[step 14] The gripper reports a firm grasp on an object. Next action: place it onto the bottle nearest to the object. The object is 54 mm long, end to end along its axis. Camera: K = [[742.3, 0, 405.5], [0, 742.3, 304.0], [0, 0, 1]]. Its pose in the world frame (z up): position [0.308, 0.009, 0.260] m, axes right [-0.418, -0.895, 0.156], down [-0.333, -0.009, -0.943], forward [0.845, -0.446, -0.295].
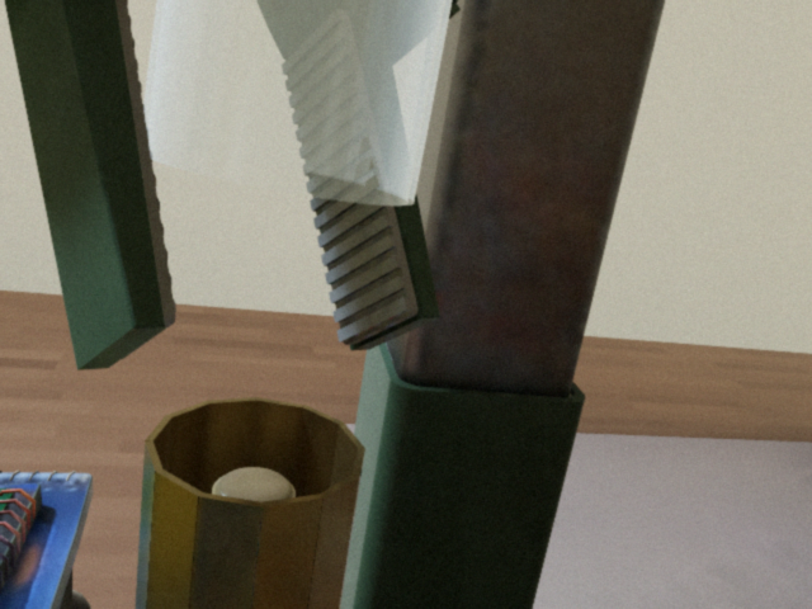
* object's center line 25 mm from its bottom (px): (304, 28)
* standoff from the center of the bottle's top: 50.4 mm
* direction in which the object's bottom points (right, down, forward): [-0.20, 0.95, 0.22]
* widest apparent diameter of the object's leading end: 281 px
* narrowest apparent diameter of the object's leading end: 26 px
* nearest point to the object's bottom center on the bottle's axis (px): (288, 181)
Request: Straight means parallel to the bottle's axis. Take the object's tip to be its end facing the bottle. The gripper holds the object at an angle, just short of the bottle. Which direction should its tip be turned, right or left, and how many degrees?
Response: Right, 3 degrees
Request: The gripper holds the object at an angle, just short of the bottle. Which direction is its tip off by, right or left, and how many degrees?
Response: Left, 3 degrees
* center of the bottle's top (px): (259, 444)
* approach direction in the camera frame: [-0.16, 0.94, 0.29]
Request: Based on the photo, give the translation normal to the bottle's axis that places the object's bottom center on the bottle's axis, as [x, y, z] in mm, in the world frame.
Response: [-3.5, -0.3, 0.0]
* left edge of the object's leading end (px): (140, 151)
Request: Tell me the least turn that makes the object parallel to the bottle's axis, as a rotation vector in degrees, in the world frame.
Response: [-4, -3, 0]
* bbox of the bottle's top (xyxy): [145, 397, 363, 505]
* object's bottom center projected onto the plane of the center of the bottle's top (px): (253, 435)
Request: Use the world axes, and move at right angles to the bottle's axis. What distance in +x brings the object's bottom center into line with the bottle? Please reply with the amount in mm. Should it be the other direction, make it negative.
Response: -3.5
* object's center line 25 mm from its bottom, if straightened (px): (297, 26)
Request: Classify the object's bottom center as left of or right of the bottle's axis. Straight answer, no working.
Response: left
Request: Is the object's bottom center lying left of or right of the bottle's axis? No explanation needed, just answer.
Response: left
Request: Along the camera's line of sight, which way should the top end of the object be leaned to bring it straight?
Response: Toward the camera
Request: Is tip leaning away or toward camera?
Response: toward
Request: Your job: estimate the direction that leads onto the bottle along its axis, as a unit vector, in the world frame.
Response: [0.00, 0.00, -1.00]
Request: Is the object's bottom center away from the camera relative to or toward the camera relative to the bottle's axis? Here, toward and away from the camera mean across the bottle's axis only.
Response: away
